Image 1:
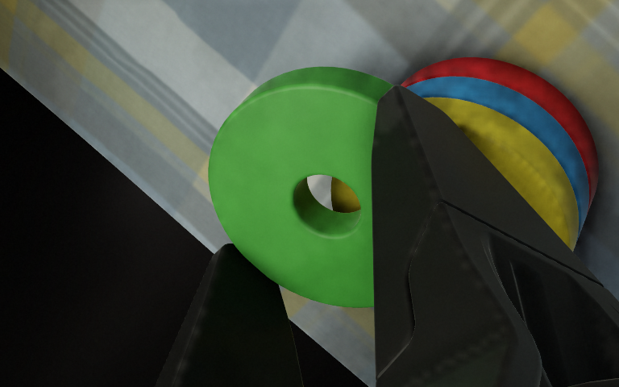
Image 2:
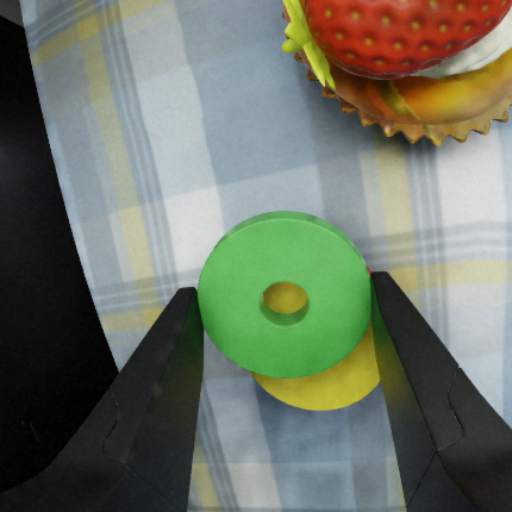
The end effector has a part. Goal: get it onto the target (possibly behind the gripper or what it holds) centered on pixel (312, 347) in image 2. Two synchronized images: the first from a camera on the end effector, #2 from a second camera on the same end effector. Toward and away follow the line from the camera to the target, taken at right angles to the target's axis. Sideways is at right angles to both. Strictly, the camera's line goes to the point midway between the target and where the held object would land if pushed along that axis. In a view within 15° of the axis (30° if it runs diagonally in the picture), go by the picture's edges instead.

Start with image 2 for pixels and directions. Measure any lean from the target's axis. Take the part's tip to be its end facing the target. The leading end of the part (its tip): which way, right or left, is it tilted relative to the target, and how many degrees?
Left, 11°
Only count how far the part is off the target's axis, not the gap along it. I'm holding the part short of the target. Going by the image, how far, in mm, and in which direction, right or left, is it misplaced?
13.1 mm, left
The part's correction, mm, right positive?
13.1 mm
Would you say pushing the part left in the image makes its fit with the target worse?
Yes
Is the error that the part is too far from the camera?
No
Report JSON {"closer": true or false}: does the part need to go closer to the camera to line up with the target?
{"closer": false}
